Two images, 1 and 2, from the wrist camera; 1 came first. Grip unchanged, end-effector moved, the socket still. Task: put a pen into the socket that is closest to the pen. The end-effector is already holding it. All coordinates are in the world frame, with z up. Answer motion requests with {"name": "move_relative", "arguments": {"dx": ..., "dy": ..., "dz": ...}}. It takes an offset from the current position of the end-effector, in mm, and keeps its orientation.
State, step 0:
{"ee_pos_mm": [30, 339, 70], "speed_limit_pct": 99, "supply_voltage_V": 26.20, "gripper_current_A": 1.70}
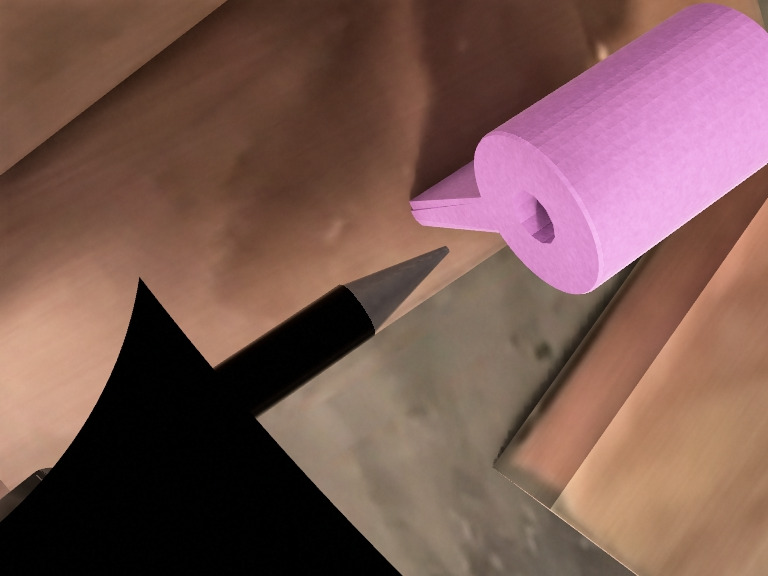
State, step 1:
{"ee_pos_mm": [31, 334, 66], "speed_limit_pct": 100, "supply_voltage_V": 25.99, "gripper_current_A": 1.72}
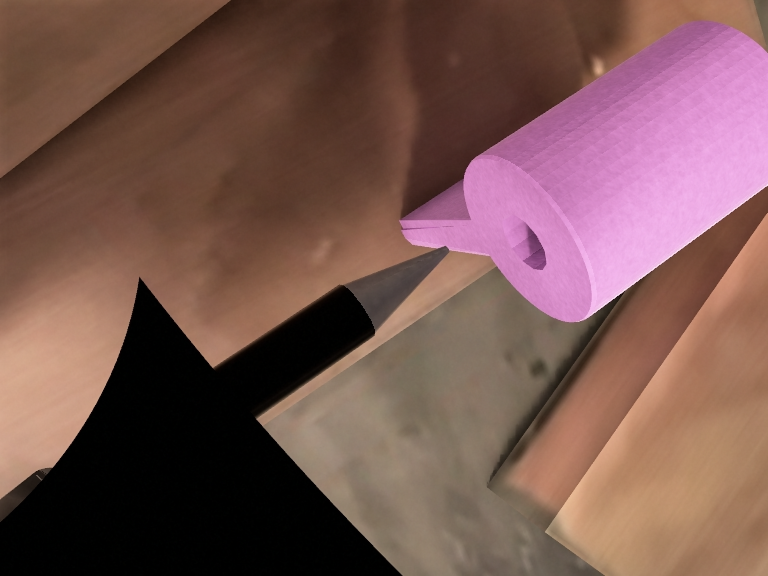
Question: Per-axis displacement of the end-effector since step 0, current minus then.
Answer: [1, -5, -4]
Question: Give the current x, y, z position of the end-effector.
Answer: [31, 334, 66]
